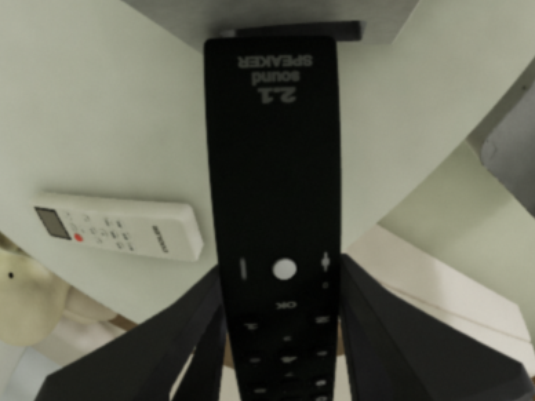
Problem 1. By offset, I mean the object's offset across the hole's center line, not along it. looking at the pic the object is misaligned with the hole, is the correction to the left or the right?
to the right
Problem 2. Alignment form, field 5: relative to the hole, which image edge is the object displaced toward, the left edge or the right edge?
Left edge
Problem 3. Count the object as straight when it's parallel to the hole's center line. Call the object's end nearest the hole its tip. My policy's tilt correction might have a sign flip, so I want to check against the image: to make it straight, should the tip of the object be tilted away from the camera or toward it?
The tip should be tilted away from the camera.
